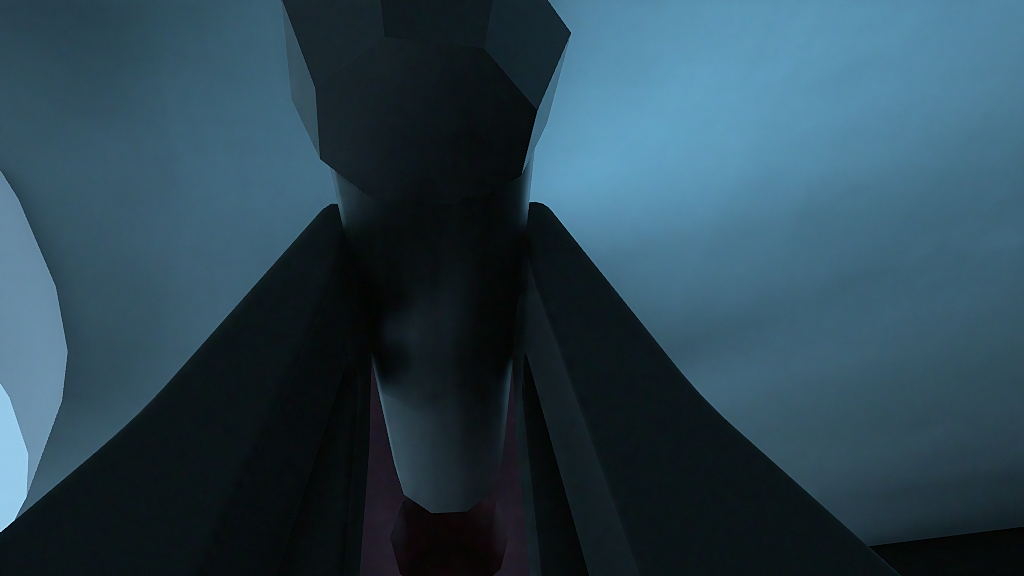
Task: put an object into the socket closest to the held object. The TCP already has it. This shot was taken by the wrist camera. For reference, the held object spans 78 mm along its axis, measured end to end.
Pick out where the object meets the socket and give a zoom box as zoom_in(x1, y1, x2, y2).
zoom_in(210, 86, 700, 576)
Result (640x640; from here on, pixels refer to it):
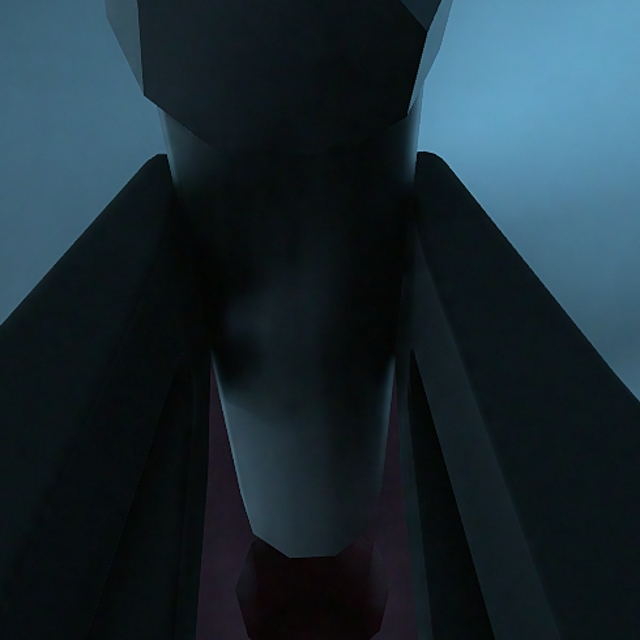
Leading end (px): [311, 490]
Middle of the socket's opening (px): [313, 586]
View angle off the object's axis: 23°
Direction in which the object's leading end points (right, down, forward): [-0.06, 0.60, 0.80]
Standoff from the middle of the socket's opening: 23.8 mm
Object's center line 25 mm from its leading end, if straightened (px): [311, 380]
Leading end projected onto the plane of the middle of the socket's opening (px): [311, 561]

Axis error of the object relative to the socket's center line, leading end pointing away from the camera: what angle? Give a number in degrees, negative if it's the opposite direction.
0

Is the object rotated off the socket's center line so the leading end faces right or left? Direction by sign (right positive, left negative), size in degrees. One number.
1

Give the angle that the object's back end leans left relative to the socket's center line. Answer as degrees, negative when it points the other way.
1

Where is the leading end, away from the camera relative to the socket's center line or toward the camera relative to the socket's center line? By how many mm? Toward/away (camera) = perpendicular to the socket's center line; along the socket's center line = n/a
3.3 mm away

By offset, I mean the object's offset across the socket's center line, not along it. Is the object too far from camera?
Yes
